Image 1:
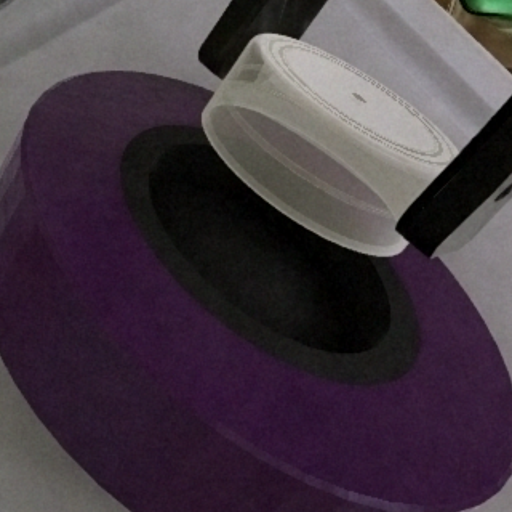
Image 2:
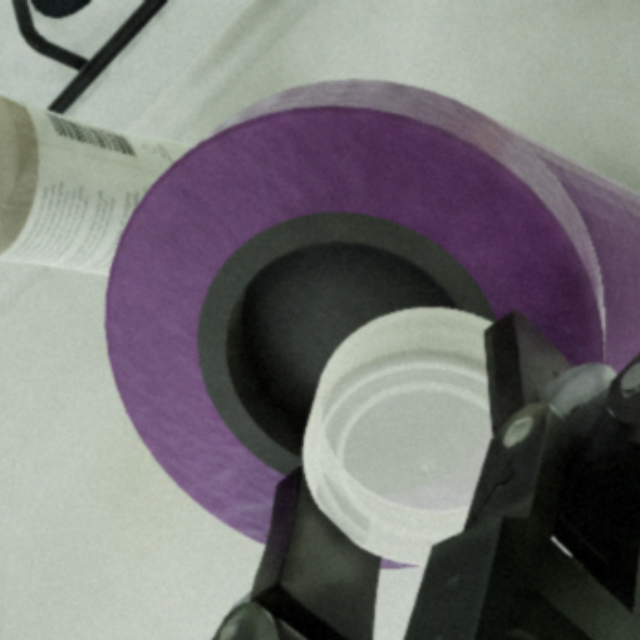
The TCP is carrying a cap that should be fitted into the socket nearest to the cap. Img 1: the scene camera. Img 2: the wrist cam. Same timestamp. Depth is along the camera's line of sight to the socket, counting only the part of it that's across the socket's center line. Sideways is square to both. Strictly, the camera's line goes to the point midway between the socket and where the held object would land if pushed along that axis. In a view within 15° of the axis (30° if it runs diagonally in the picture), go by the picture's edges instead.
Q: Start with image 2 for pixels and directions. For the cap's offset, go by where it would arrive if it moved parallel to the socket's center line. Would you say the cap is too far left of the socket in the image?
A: No

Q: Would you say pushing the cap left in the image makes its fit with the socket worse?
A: No

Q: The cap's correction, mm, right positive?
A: -18.0 mm

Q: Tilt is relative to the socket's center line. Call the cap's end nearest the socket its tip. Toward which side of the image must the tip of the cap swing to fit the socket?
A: Right

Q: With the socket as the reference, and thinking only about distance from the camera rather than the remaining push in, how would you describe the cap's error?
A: Further from the camera than the target

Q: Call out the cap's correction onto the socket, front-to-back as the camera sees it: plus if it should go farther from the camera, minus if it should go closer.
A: -1.6 mm
